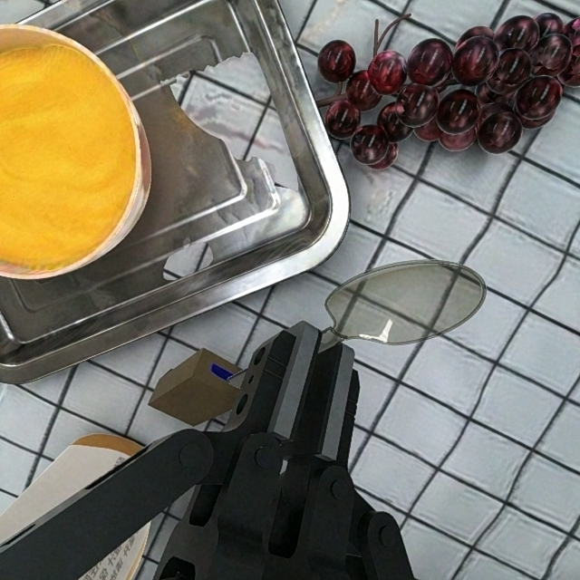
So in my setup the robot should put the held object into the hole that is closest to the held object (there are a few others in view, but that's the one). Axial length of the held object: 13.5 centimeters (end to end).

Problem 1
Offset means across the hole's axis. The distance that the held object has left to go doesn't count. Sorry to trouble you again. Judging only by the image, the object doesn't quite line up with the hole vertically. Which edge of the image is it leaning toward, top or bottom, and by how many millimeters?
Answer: Bottom, 7.3 mm
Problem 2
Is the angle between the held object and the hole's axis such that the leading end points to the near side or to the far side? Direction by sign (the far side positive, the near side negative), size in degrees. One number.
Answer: 9
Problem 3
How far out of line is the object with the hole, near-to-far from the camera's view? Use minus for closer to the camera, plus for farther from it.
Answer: -2.6 mm
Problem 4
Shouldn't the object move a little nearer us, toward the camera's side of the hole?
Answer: No
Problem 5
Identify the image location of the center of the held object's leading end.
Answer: (233, 385)
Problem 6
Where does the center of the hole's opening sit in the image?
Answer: (223, 373)
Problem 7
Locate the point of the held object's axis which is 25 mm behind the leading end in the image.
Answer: (255, 373)
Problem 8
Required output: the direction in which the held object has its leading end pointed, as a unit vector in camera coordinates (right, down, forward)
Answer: [-0.49, 0.38, 0.78]
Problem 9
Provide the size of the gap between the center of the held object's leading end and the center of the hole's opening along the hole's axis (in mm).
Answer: 7.3
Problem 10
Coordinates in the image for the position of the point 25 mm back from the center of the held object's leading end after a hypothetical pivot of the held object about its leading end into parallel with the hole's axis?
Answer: (262, 370)
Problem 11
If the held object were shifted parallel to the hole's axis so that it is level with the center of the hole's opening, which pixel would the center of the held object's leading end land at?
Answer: (226, 389)
